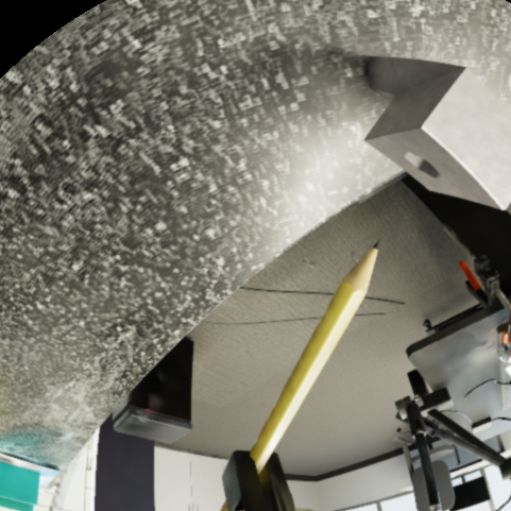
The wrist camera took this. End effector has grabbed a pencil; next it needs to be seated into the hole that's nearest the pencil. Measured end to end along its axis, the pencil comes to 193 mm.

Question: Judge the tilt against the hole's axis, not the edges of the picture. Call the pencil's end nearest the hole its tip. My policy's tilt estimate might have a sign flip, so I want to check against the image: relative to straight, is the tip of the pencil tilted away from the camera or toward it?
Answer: The tip is tilted away from the camera.

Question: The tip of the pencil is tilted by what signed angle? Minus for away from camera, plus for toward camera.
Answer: -1.9°

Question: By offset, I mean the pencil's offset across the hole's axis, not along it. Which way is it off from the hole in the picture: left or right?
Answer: Right

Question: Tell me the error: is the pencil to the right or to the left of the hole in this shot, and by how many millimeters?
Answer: To the right, 2 millimeters

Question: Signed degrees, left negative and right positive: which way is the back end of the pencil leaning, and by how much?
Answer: +4.8°

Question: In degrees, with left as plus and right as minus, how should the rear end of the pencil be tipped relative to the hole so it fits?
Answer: +4.8°

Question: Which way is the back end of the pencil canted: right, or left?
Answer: It's canted right.
